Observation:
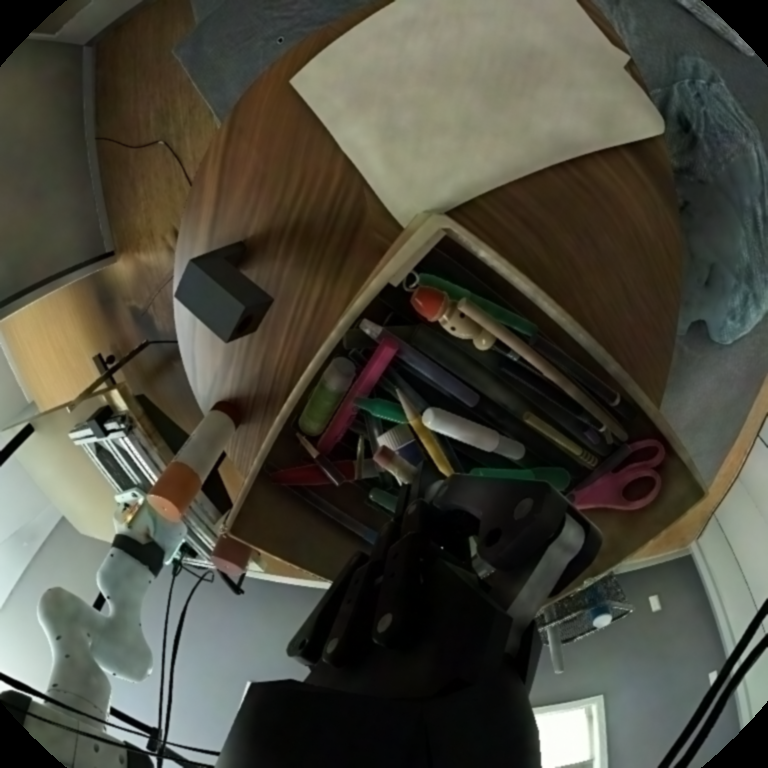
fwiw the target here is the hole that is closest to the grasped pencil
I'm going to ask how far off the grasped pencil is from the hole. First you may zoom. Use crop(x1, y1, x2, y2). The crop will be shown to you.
crop(180, 260, 440, 520)
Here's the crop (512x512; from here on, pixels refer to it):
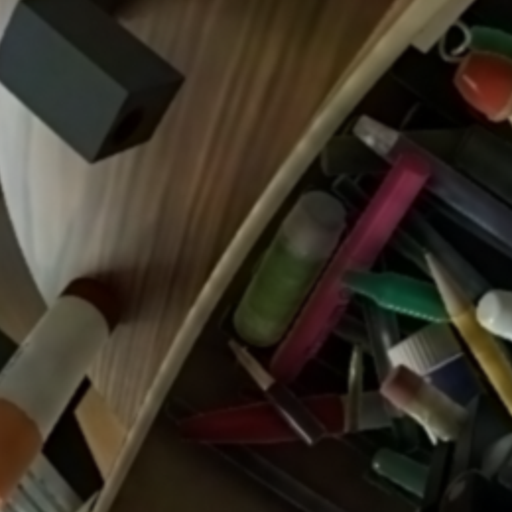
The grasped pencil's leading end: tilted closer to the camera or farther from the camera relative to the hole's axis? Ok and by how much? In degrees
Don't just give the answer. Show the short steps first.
Leading end at (390, 377)
10 mm back along its center line: (422, 400)
If it were straight, that would be at (422, 401)
The difference has a component of 0.3 px farther from the camera
At about 0.93 px/mm, that's 0.3 / 0.93 = 0.3 mm
Its rear end leans asin(0.3 / 10) = 2° that way, so its leading end points closer to the camera
So: closer, 2 deg
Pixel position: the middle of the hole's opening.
(127, 126)
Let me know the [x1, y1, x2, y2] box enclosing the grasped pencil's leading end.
[379, 362, 401, 391]
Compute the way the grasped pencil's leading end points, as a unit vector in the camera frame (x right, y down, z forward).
[-0.78, -0.62, -0.09]
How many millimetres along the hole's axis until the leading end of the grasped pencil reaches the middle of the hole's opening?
89.3 mm
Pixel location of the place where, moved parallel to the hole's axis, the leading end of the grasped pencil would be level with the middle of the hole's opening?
(112, 150)
